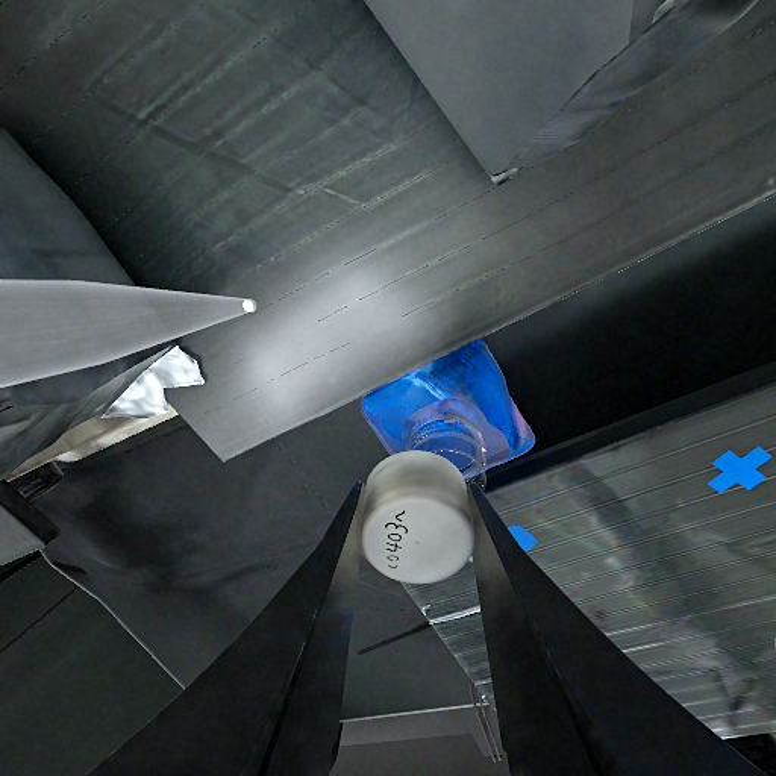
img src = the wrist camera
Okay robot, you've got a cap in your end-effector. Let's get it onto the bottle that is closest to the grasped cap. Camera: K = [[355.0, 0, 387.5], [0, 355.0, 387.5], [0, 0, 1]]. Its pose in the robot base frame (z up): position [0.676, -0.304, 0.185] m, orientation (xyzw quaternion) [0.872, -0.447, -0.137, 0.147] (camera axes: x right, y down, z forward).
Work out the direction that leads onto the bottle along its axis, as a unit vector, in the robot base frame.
[0.00, 0.00, -1.00]
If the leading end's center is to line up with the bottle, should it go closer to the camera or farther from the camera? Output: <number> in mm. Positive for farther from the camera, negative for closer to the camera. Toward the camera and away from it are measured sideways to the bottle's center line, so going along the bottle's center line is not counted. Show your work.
Leading end at [415, 494], bottle at [444, 483]
Gap along the axis ≈ 6.9 mm
Pushed straight on, it lands at [416, 483]
Its miss has a component of 0.6 px farther from the camera
Scale that way ≈ 1.98 px/mm
Offset = 0.6 / 1.98 = 0.3 mm
So: -0.3
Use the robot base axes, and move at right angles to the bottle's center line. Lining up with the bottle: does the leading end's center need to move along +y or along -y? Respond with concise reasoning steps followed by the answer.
Move right ≈ 11.8 mm, along [0.61, -0.80, 0.00]
Move farther from the camera ≈ -0.3 mm, along [-0.80, -0.61, 0.00]
y: 11.8 × -0.8 + -0.3 × -0.61 = -9.3 mm
So: -y
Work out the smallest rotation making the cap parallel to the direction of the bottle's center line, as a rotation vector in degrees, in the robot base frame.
[-2, -3, 0]
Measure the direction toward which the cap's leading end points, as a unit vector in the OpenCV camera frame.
[0.05, -0.35, 0.94]
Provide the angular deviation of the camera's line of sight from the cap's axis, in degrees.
37
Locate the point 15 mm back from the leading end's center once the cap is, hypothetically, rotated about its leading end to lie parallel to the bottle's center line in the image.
[414, 521]
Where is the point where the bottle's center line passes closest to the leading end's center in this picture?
[445, 494]
